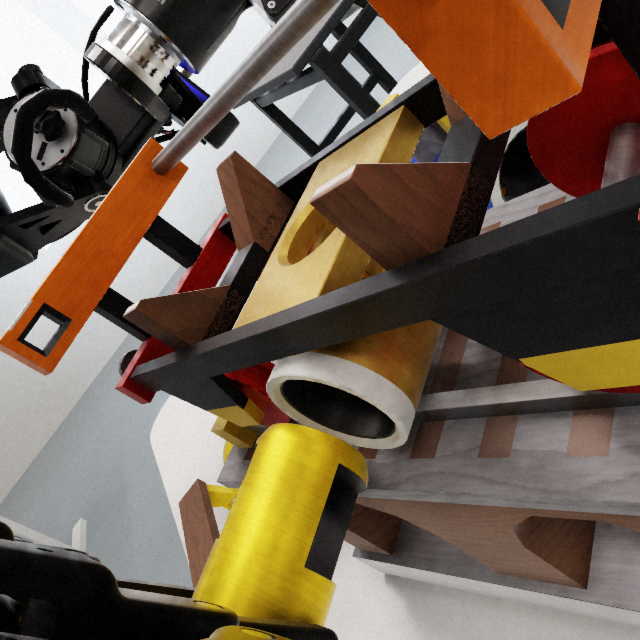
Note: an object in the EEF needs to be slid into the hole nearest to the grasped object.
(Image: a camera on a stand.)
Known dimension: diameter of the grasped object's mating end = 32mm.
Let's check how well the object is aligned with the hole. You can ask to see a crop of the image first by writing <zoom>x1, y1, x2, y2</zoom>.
<zoom>140, 260, 520, 640</zoom>
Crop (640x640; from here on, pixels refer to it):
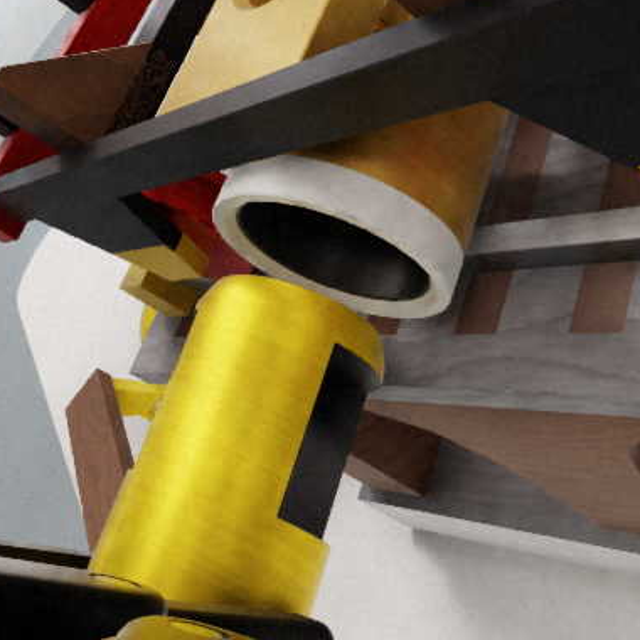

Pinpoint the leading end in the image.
(298, 314)

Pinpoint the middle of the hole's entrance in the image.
(327, 258)

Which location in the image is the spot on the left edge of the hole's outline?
(226, 219)

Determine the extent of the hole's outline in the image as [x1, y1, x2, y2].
[227, 203, 431, 306]

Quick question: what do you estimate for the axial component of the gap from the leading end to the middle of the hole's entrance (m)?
0.0087 m

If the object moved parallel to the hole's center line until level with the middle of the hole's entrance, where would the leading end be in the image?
(316, 266)

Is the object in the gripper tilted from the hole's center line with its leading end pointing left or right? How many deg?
Left, 0.7°

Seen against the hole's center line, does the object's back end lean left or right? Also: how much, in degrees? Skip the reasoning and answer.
Right, 0.7°

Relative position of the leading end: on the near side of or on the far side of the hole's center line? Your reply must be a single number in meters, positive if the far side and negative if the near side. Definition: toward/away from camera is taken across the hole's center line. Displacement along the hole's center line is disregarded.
0.0057

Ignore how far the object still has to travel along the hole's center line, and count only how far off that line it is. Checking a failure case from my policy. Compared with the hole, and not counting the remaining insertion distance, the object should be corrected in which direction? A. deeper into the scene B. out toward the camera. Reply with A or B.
B

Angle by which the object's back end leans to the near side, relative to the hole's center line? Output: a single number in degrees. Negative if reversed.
0.9
